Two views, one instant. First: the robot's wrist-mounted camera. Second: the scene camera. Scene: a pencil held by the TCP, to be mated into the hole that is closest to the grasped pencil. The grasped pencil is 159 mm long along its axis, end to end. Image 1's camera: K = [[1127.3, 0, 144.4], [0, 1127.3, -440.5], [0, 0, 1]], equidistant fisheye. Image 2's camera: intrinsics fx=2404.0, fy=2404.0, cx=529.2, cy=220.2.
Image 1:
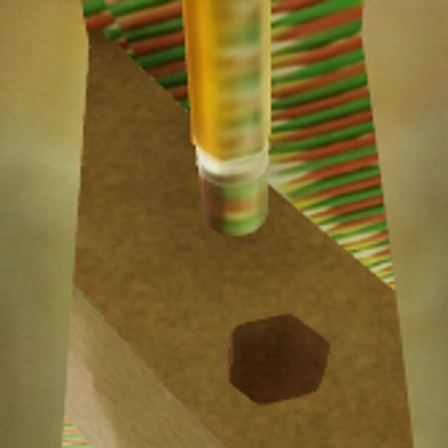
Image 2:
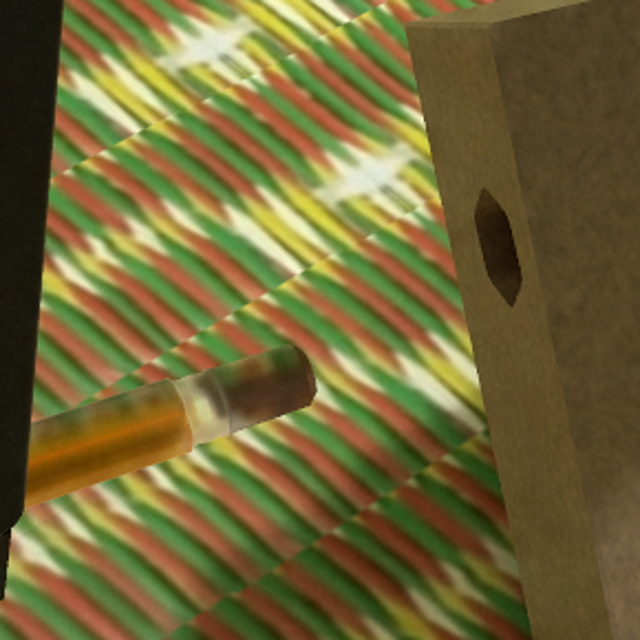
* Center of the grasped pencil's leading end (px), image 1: [235, 216]
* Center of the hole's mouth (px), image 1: [275, 358]
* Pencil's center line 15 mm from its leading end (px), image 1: [231, 127]
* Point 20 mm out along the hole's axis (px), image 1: [287, 271]
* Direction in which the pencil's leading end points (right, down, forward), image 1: [0.07, 0.94, 0.32]
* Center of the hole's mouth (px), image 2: [497, 247]
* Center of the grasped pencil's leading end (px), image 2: [307, 372]
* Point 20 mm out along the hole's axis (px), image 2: [320, 293]
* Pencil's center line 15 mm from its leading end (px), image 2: [170, 417]
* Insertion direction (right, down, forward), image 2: [0.92, -0.24, 0.31]
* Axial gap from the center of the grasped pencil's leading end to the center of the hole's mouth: 23.3 mm
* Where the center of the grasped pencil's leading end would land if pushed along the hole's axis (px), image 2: [514, 316]
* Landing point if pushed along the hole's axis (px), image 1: [228, 323]

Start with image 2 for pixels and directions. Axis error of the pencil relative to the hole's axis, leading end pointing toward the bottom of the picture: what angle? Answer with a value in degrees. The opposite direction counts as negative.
-3

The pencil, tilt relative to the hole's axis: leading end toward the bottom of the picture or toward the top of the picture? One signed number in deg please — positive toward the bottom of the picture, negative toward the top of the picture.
-3

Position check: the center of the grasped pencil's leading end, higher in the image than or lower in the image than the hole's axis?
Lower

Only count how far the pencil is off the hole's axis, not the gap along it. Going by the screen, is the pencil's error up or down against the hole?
The error is down on the screen.

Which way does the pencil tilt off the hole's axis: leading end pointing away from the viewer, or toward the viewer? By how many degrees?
1 deg away
